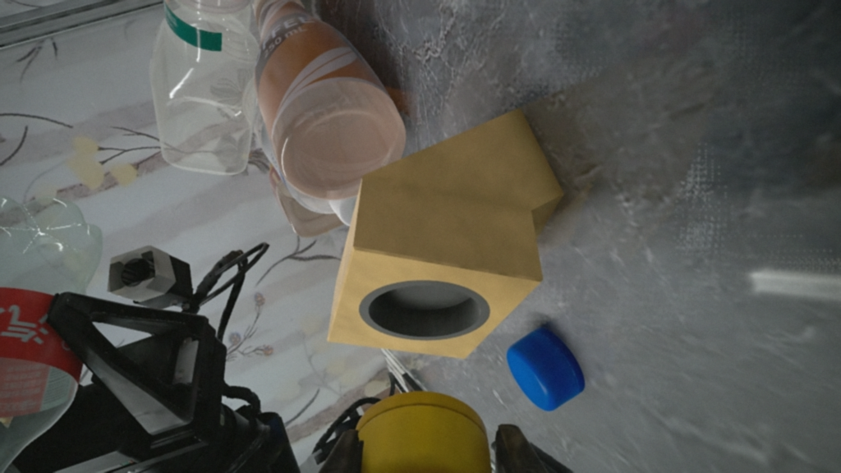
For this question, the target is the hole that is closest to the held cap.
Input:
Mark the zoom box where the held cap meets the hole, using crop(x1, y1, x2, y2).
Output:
crop(230, 83, 620, 473)
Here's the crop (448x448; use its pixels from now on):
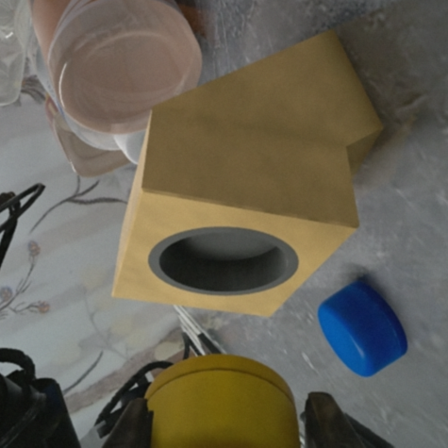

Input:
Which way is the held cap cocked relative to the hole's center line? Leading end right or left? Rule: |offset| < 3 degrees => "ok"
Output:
ok

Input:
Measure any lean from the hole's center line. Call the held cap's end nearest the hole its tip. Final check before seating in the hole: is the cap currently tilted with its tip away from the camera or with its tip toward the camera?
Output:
It is tilted with its tip 28° away from the camera.

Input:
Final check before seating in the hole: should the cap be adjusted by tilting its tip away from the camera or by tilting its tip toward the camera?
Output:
It should be adjusted by tilting its tip 28° toward the camera.

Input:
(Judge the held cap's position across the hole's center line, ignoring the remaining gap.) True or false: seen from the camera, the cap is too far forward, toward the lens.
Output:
True

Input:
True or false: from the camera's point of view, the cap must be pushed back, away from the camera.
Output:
True

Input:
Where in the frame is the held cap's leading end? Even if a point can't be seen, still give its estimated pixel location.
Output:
(219, 409)

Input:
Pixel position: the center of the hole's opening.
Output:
(223, 265)

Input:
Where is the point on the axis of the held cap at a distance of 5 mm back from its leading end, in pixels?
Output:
(219, 431)

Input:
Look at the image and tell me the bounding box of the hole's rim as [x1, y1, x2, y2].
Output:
[159, 232, 287, 291]

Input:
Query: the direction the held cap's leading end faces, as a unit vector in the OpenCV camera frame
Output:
[0.00, -0.43, 0.90]

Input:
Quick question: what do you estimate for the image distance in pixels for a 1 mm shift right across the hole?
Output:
3.8

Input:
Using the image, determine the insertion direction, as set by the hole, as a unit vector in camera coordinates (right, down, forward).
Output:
[0.02, -0.80, 0.60]

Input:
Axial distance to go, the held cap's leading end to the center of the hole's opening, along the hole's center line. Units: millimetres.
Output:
36.7 mm

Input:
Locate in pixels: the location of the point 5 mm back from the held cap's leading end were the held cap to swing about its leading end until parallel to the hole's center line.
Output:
(218, 437)
